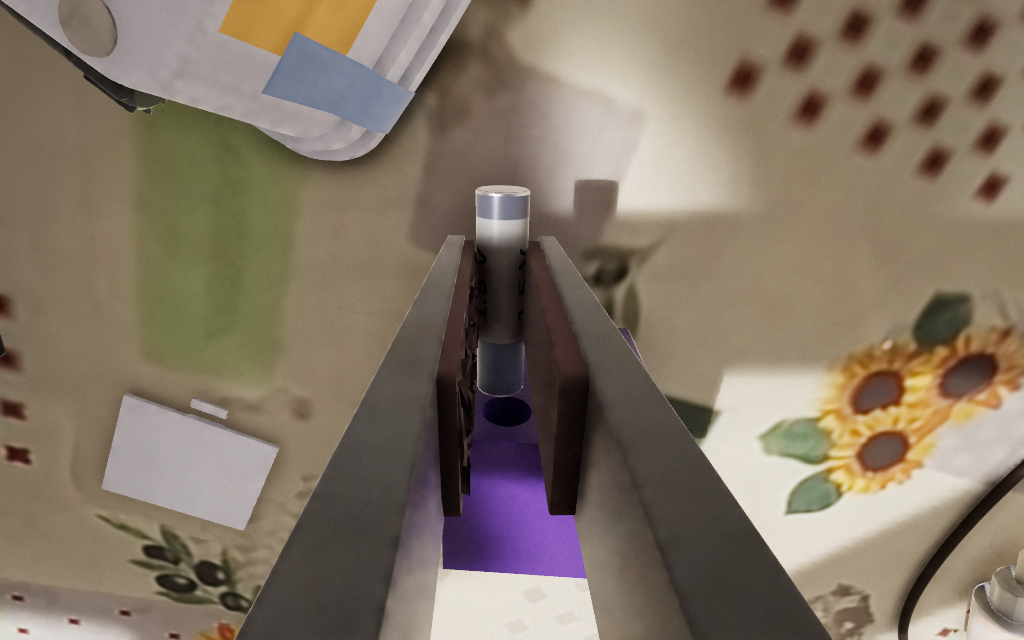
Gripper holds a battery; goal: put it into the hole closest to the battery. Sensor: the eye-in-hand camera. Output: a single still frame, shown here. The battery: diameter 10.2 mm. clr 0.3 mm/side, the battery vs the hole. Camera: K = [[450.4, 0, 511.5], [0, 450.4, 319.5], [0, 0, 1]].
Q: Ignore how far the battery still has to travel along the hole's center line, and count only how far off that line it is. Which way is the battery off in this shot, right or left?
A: It's off to the left.
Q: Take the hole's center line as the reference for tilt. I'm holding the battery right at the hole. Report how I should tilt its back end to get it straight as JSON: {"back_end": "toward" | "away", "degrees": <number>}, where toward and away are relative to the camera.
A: {"back_end": "toward", "degrees": 2}
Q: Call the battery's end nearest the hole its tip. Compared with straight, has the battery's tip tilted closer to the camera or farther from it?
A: Closer to the camera.
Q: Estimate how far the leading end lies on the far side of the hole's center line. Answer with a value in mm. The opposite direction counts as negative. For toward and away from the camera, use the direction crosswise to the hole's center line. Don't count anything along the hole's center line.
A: 4.3
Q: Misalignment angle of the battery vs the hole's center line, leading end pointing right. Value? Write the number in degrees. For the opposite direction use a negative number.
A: 2
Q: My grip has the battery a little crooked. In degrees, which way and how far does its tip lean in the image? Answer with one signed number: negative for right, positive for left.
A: -2°
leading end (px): (500, 390)
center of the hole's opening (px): (506, 410)
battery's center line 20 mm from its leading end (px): (501, 307)
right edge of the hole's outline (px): (531, 412)
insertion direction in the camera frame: [-0.05, 0.91, 0.42]
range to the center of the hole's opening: 10.1 cm
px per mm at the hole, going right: 4.6
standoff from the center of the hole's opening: 2.4 mm
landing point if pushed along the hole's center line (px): (499, 399)
